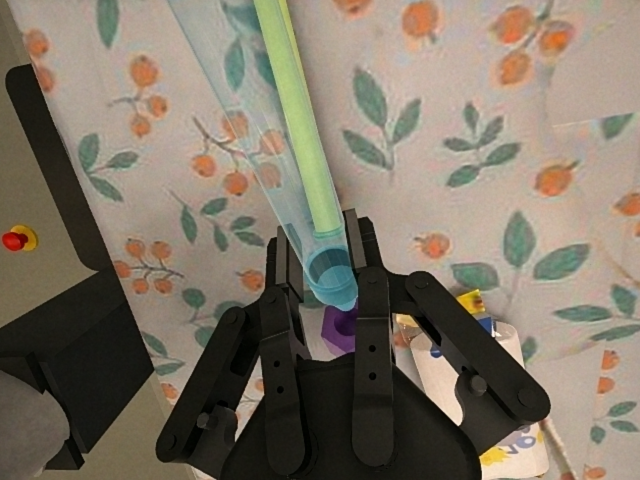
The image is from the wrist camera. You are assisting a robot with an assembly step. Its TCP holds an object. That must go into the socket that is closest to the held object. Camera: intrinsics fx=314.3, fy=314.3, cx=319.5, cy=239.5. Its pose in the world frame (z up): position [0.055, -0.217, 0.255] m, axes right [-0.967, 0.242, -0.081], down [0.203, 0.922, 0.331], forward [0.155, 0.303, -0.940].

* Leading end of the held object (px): [346, 303]
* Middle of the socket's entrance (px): [349, 321]
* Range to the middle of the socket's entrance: 23.3 cm
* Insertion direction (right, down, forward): [0.25, 0.66, 0.71]
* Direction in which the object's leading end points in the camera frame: [0.26, 0.65, 0.71]
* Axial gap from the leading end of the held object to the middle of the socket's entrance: 22 mm
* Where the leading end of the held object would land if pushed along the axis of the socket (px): [352, 320]
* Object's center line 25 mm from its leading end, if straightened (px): [338, 282]
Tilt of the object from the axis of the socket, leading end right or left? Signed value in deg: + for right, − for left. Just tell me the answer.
1
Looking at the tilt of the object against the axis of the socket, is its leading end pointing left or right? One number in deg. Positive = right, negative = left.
1
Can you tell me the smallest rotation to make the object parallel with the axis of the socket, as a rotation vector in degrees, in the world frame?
[1, 0, -1]
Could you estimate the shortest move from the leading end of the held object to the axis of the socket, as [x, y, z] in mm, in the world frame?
[2.5, 0.3, 0.5]
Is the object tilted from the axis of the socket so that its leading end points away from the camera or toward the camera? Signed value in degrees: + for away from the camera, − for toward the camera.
0
